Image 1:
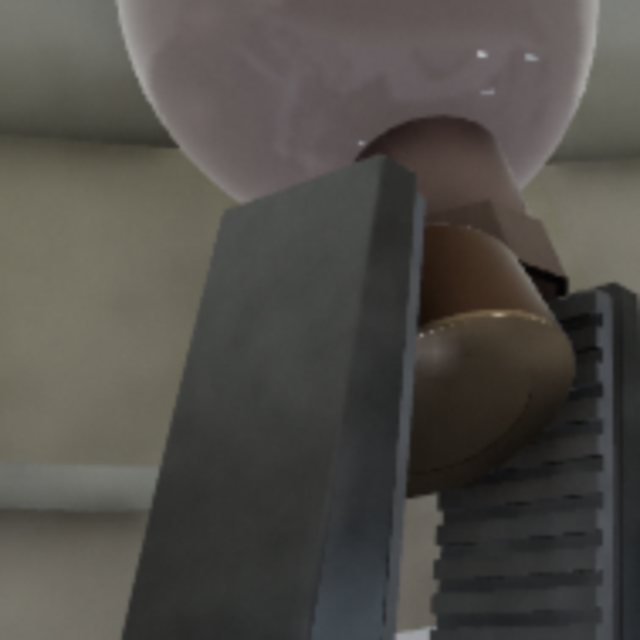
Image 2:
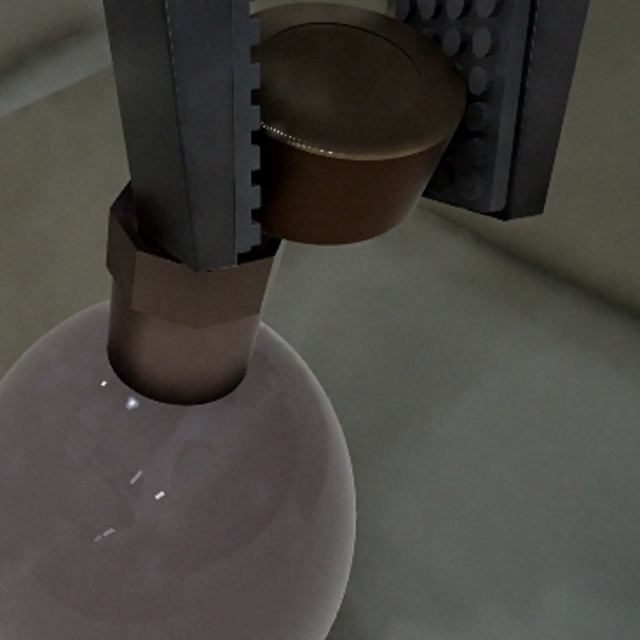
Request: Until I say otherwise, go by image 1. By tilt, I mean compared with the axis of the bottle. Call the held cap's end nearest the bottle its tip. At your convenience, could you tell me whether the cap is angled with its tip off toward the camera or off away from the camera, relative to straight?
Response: Away

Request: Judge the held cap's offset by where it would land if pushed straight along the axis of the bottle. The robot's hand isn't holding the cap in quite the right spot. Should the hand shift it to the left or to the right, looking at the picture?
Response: It should shift it to the right.

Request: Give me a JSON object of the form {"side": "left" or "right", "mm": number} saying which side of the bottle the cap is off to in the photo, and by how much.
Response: {"side": "left", "mm": 9}

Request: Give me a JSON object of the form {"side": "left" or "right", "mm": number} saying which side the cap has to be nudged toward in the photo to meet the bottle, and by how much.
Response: {"side": "right", "mm": 9}

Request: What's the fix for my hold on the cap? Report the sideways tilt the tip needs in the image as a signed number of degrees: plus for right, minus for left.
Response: 7.6°

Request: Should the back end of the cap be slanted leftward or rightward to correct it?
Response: It should be slanted leftward.

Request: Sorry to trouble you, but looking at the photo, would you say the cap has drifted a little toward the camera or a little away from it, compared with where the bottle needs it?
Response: toward
